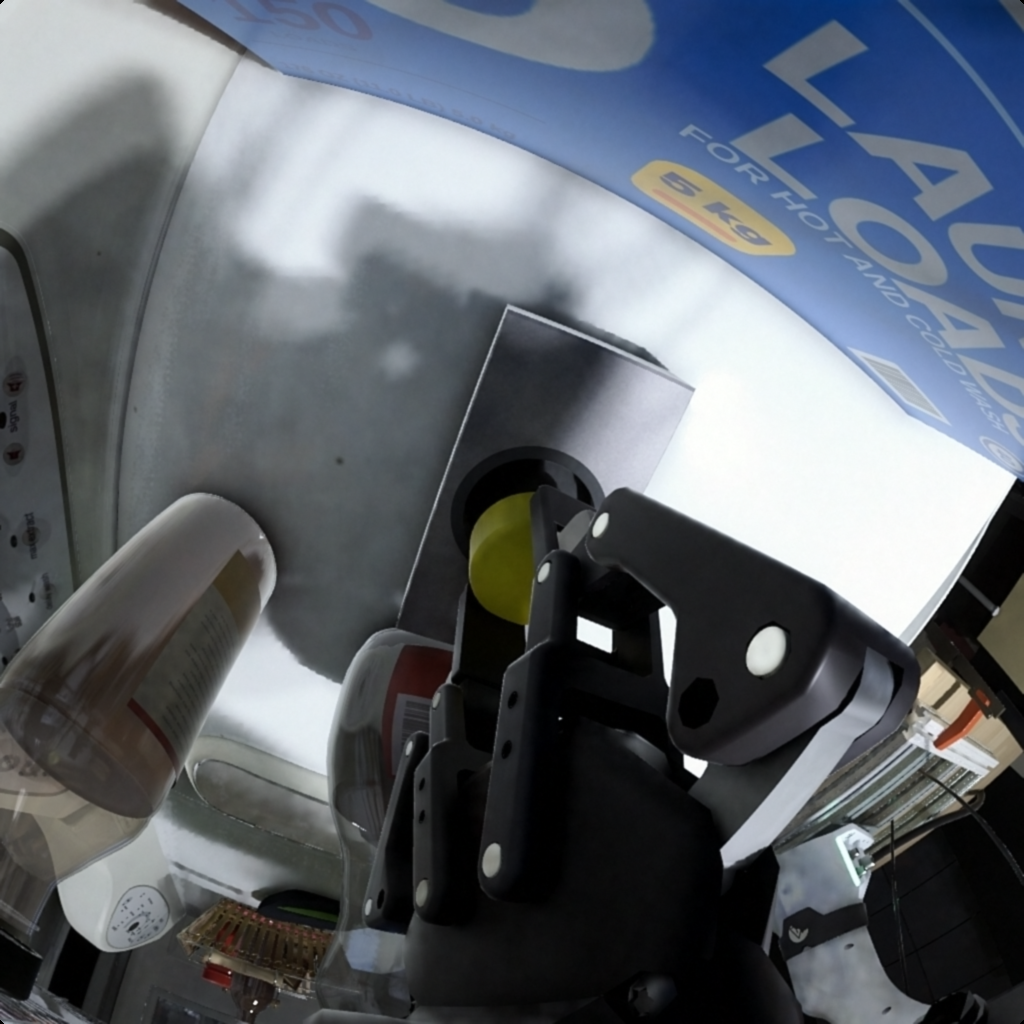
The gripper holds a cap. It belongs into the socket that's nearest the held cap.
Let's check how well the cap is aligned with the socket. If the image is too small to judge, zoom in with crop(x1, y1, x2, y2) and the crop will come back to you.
crop(360, 420, 620, 680)
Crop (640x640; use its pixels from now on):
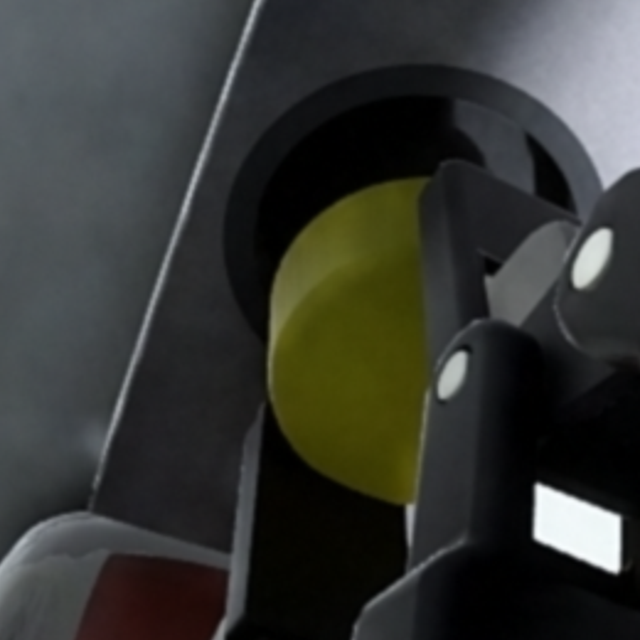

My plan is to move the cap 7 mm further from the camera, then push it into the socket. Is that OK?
Not yet. That move goes the wrong way. Tilt the cap's back end 2 deg nearer to the camera, pivoting on its leading end. Shift the cap 7 mm nearer to the camera. Then guide it straight in.
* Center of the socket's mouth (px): [417, 248]
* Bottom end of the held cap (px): [421, 311]
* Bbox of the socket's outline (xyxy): [253, 95, 578, 384]
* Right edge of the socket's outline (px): [580, 234]
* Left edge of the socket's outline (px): [254, 262]
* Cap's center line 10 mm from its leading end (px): [426, 355]
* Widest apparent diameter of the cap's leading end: 300 px
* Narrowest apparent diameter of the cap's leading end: 251 px
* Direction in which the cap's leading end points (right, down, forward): [-0.03, -0.49, 0.87]
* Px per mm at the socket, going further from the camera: 6.6

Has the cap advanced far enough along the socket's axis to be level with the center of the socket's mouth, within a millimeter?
No
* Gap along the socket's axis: 5 mm
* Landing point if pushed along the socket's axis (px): [420, 290]
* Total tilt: 2 deg
